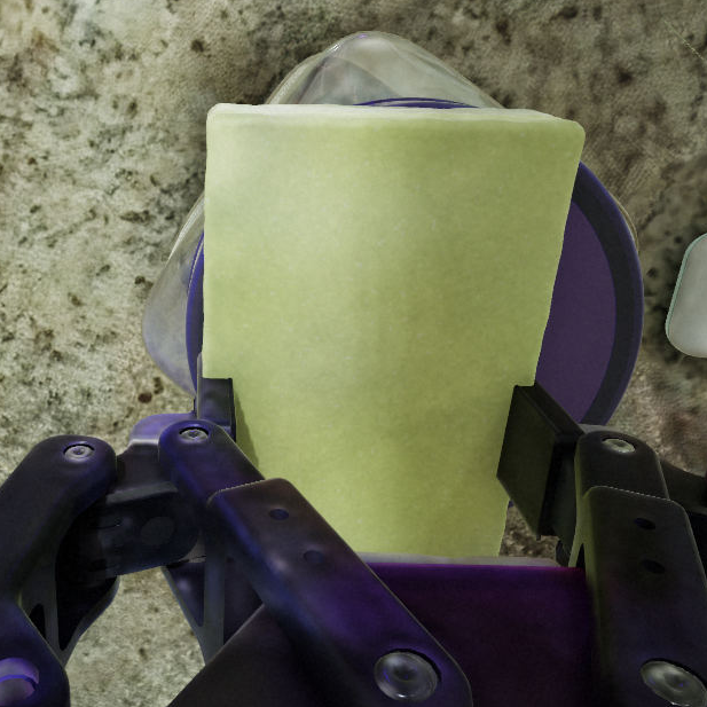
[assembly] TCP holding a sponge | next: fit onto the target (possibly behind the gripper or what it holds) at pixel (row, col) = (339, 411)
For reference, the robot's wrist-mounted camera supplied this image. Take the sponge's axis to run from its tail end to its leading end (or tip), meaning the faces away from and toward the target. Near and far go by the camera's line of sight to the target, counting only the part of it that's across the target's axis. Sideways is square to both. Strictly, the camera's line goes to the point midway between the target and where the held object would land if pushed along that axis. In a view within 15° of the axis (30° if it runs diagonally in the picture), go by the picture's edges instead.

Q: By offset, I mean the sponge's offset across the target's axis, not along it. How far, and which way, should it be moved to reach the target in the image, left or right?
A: 15.1 mm right
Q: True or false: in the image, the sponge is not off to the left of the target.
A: False
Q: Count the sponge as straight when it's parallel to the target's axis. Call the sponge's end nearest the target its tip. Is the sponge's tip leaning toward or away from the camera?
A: It's leaning toward the camera.
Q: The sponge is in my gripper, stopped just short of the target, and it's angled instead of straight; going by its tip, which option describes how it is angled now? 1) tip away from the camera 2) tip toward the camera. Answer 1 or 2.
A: 2
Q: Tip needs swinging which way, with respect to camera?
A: Away from the camera.
